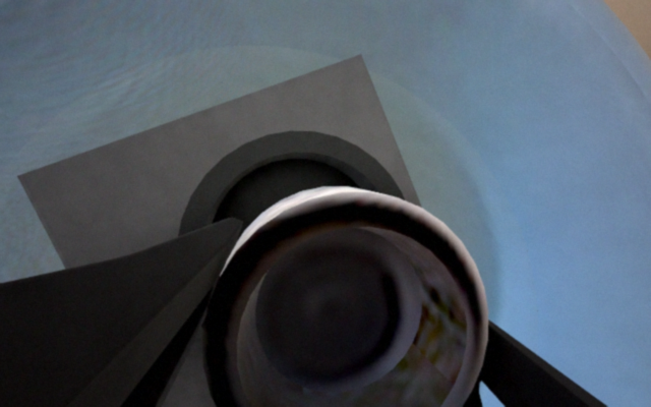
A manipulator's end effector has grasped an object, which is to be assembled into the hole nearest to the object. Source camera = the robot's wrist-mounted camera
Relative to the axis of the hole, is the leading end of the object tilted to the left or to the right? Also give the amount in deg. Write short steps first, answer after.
Leading end at x=335, y=298
20 mm back along its center line: x=355, y=338
If it were straight, that would be at x=362, y=332
The difference has a component of 6.3 px to the left
At about 5.24 px/mm, that's 6.3 / 5.24 = 1.2 mm
Its back end leans asin(1.2 / 20) = 3° that way, so its leading end points to the right
So: 3° right
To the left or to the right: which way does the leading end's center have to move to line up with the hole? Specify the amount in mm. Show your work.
Leading end at x=335, y=298, hole at x=305, y=250
Gap along the axis ≈ 14.0 mm
Pushed straight in, it lands at x=324, y=283
Its miss has a component of 19.2 px to the right
Scale that way ≈ 3.4 px/mm
Offset = 19.2 / 3.4 = 5.6 mm
So: 5.6 mm left
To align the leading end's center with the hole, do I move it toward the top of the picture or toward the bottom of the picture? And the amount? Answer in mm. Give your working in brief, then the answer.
Leading end at x=335, y=298, hole at x=305, y=250
Gap along the axis ≈ 14.0 mm
Pushed straight in, it lands at x=324, y=283
Its miss has a component of 34.2 px toward the bottom of the picture
Scale that way ≈ 3.45 px/mm
Offset = 34.2 / 3.45 = 9.9 mm
So: 9.9 mm up
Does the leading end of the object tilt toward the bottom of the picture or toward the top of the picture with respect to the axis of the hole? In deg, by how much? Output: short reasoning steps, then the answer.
Leading end at x=335, y=298
20 mm back along its center line: x=355, y=338
If it were straight, that would be at x=362, y=332
The difference has a component of 5.8 px toward the bottom of the picture
At about 5.45 px/mm, that's 5.8 / 5.45 = 1.1 mm
Its back end leans asin(1.1 / 20) = 3° that way, so its leading end points toward the top of the picture
So: 3° up
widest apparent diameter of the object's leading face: 227 px
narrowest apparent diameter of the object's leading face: 213 px
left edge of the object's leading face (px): x=218, y=303
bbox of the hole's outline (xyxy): [201, 152, 396, 347]
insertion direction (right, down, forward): [-0.21, -0.01, 0.98]
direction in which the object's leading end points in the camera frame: [-0.15, -0.06, 0.99]
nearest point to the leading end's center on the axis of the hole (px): x=313, y=259
